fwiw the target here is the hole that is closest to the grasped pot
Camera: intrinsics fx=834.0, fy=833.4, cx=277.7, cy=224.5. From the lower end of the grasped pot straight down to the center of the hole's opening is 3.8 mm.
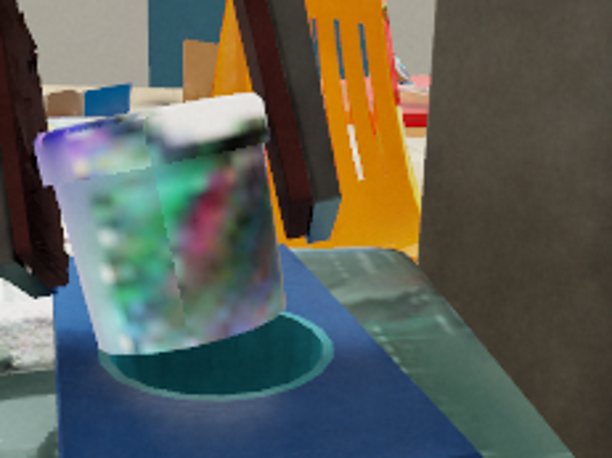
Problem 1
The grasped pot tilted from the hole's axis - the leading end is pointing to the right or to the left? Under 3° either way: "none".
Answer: right

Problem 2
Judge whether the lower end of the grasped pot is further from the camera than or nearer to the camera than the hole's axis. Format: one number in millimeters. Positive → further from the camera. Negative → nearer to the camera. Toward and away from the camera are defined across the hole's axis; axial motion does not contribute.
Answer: -0.4

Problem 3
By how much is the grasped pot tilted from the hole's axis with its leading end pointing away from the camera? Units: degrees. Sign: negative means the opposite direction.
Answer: -10

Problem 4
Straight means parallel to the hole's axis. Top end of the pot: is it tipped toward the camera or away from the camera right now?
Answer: away

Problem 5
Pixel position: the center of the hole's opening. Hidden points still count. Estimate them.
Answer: (216, 345)

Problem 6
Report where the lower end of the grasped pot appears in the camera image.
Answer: (193, 323)

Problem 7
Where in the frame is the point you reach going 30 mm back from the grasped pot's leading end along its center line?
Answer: (150, 120)

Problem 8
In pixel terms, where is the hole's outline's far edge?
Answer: (215, 305)

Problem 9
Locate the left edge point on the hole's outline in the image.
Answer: (108, 346)

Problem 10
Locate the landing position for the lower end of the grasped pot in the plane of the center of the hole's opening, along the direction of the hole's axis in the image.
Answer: (193, 346)

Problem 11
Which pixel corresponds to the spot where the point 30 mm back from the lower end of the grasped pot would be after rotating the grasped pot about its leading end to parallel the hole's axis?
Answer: (192, 119)
